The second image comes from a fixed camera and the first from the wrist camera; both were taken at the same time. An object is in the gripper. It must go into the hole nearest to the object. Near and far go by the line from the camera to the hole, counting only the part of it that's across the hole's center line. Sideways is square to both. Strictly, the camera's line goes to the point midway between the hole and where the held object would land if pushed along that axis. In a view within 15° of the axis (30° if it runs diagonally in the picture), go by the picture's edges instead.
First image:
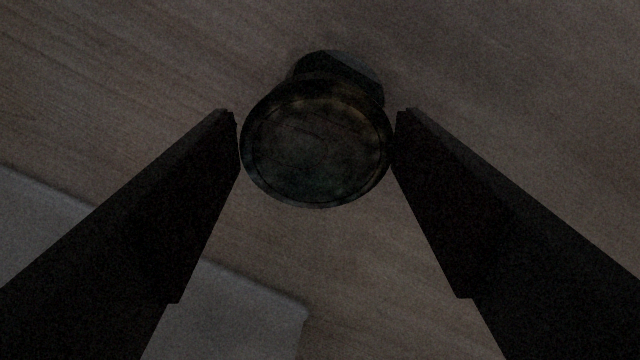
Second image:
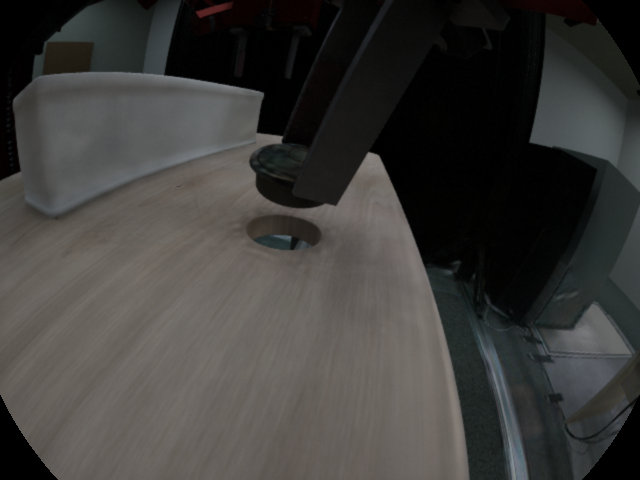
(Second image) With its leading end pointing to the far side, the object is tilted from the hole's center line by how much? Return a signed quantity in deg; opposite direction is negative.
+15
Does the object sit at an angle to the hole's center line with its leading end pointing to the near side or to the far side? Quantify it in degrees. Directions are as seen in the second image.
15 deg to the far side
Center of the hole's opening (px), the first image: (331, 104)
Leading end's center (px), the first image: (317, 130)
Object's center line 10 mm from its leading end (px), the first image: (317, 146)
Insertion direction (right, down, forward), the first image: [0.23, -0.61, 0.76]
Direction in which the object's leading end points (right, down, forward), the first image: [-0.02, -0.64, 0.77]
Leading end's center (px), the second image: (294, 185)
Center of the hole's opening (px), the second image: (284, 229)
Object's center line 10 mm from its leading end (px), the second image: (297, 169)
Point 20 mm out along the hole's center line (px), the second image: (287, 197)
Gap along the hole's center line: 27.5 mm
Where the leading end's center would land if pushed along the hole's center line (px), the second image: (288, 230)
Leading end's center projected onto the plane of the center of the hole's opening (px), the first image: (332, 98)
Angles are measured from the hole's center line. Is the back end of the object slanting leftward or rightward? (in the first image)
It slants rightward.
